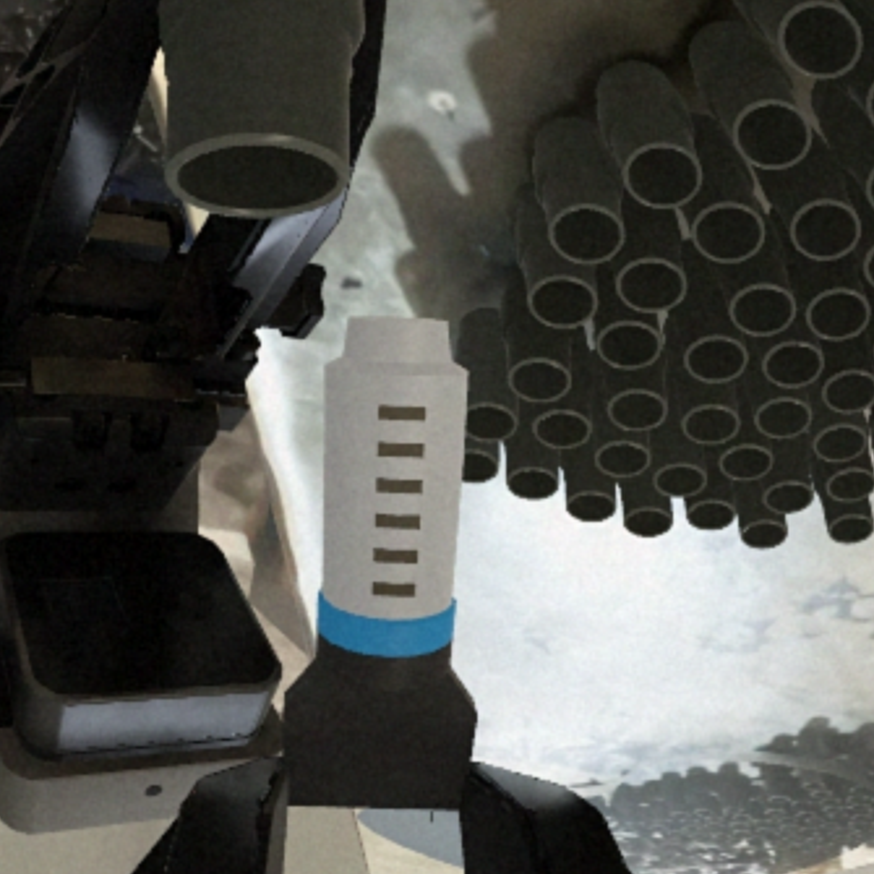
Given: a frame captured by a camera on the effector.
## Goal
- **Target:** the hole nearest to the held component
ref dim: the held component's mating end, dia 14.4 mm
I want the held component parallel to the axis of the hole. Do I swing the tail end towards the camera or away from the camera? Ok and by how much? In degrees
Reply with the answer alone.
Towards, 20.2°
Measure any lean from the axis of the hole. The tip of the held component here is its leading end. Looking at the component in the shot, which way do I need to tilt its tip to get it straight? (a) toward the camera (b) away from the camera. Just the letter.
b
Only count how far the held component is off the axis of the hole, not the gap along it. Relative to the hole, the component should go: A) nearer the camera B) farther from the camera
B
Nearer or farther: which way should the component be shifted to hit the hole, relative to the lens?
Farther
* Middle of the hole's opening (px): (257, 183)
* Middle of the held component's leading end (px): (397, 318)
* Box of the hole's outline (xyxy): [175, 146, 339, 215]
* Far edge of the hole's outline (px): (263, 215)
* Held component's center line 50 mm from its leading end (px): (377, 746)
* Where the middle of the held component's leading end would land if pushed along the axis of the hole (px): (391, 152)
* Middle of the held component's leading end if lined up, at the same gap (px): (256, 338)
